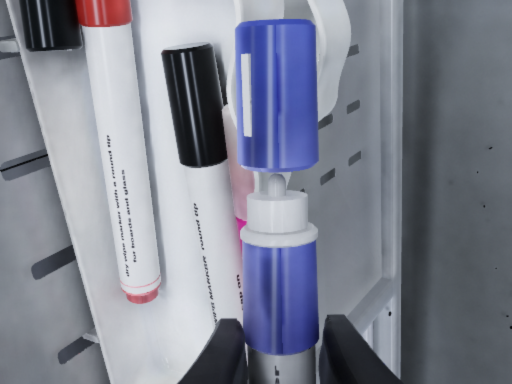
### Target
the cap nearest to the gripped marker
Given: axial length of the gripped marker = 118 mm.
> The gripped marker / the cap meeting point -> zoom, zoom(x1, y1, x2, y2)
zoom(150, 110, 400, 360)
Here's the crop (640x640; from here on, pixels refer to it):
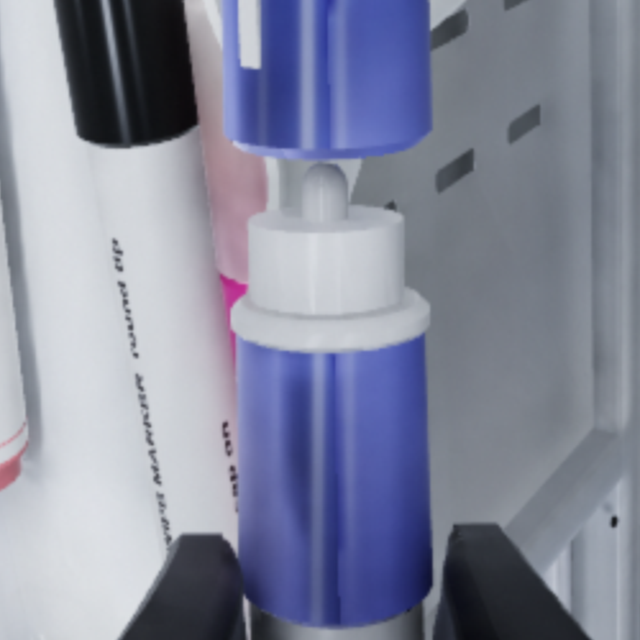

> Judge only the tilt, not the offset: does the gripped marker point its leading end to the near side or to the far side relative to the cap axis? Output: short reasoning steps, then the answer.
Leading end at x=324, y=161
30 mm back along its center line: x=331, y=495
If it were straight, that would be at x=331, y=485
The difference has a component of 11.2 px to the near side
At about 5.01 px/mm, that's 11.2 / 5.01 = 2.2 mm
Its rear end leans asin(2.2 / 30) = 4° that way, so its leading end points to the far side
Final answer: far side

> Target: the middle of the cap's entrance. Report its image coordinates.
x=328, y=140

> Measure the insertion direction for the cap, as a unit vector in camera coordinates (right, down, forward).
[-0.03, -0.97, -0.24]

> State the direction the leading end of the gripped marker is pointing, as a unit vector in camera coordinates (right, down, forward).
[-0.03, -0.98, -0.17]

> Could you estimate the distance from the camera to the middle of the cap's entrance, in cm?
11.2 cm

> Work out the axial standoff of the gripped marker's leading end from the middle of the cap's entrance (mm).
2.0 mm

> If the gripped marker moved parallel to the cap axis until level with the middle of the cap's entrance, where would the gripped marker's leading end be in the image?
x=323, y=139
